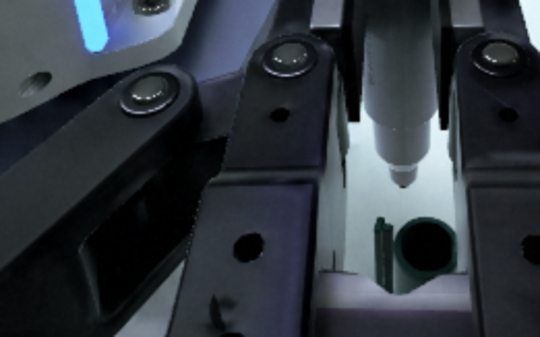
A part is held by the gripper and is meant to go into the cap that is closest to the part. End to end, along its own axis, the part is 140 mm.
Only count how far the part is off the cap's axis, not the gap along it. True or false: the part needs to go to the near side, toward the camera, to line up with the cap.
True
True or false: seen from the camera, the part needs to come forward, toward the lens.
True
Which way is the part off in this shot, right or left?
It's off to the left.
